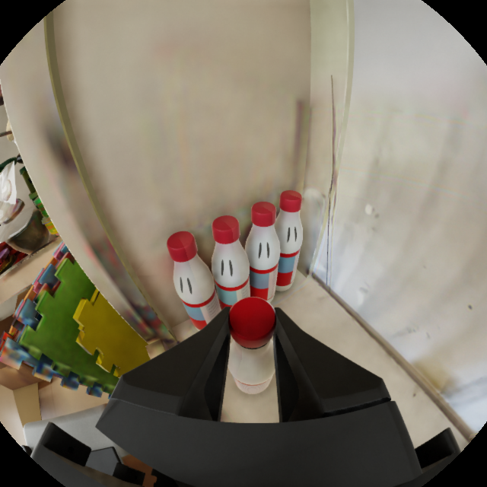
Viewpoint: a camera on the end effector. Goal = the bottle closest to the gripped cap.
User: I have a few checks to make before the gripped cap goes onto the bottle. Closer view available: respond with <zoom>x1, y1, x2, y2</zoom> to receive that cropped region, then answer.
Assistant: <zoom>200, 290, 300, 390</zoom>
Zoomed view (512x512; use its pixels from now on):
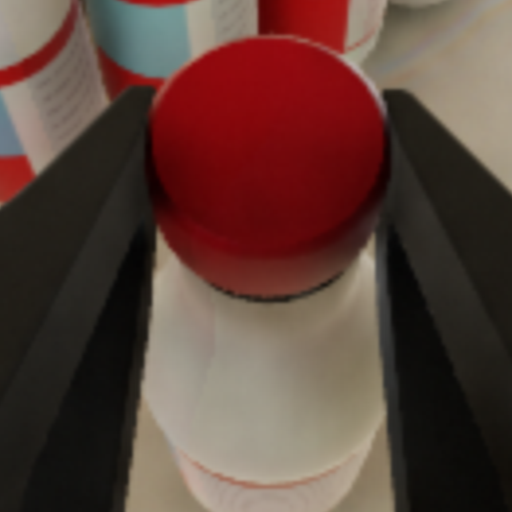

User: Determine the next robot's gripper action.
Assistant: Swing the gripped cap's top 5° to the far side, pivoting on its bottom. Move the gripped cap 2.1 mm to the near side. Then slide it straight on.

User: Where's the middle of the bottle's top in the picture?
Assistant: (270,213)

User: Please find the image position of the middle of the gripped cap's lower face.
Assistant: (267,187)

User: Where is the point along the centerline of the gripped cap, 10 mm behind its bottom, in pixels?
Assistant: (267,153)

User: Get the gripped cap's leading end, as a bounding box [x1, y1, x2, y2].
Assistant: [150, 84, 383, 297]

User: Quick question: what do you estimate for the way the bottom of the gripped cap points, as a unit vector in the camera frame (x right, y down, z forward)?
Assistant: [0.03, 0.68, 0.73]

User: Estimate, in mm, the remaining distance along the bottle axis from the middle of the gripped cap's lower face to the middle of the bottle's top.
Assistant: 2.7 mm

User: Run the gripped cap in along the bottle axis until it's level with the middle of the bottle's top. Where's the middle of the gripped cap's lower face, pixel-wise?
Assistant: (267,196)
